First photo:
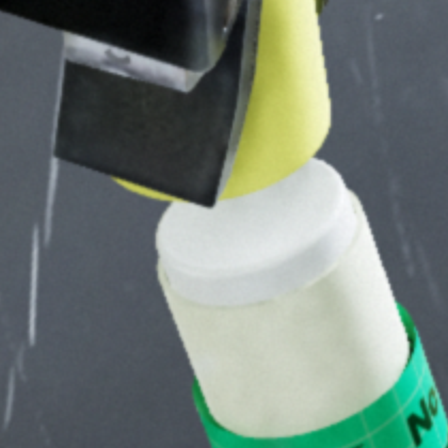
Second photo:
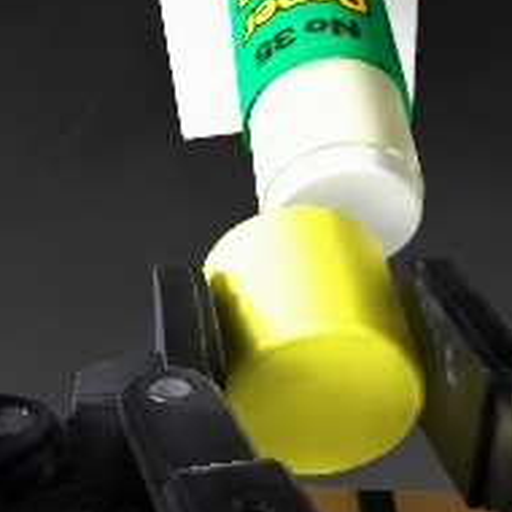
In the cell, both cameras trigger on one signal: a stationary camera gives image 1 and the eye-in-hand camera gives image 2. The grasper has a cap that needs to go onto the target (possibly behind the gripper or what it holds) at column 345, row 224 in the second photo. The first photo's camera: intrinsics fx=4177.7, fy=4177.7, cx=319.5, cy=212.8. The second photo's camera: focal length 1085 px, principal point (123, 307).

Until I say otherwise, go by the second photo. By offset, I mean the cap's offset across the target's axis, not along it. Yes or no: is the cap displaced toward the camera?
No

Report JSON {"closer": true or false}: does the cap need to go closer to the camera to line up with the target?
{"closer": true}

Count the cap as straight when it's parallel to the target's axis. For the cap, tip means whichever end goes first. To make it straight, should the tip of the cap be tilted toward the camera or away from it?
The tip should be tilted 10° toward the camera.

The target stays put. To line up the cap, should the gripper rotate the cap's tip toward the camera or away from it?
Rotate the tip 10° toward the camera.

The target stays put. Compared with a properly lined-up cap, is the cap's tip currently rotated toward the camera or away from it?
The tip is rotated 10° away from the camera.

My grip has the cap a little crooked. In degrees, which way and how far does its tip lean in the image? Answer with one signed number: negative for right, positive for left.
4°

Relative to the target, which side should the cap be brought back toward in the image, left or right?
Right

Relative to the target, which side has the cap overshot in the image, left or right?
Left

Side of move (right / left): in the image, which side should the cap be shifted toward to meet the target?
Right
